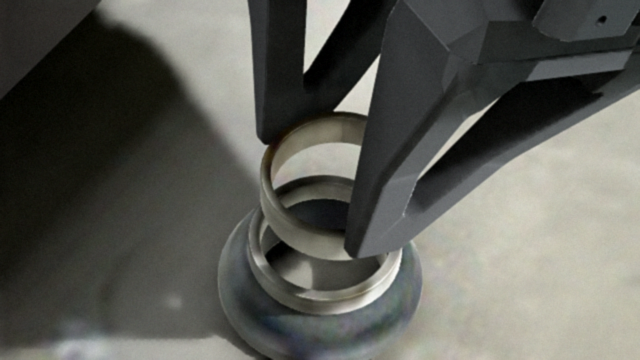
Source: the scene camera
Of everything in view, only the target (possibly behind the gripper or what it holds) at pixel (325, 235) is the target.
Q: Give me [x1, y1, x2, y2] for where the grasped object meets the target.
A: [210, 50, 520, 360]
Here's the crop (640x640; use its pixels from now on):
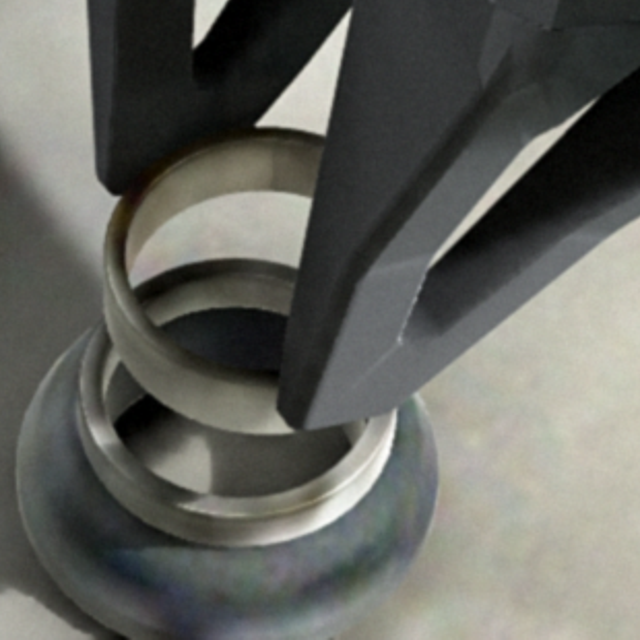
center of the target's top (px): [237, 383]
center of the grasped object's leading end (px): [264, 302]
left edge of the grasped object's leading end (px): [104, 295]
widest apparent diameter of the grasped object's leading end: 320 px
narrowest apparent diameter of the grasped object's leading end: 258 px
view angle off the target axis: 35°
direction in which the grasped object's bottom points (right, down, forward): [-0.02, 0.59, 0.80]
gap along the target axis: 13.2 mm
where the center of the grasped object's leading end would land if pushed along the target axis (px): [260, 373]
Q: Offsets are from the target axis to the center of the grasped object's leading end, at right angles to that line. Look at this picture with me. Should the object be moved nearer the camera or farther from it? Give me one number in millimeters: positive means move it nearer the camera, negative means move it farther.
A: +1.4 mm
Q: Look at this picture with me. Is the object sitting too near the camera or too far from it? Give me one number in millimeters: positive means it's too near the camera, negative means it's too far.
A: -1.4 mm
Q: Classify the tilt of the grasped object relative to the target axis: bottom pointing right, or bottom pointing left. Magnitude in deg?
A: 0°
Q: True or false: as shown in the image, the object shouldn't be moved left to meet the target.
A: False
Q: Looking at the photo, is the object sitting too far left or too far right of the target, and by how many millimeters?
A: Too far right, 2.4 mm
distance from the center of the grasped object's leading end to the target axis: 2.8 mm
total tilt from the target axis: 1°
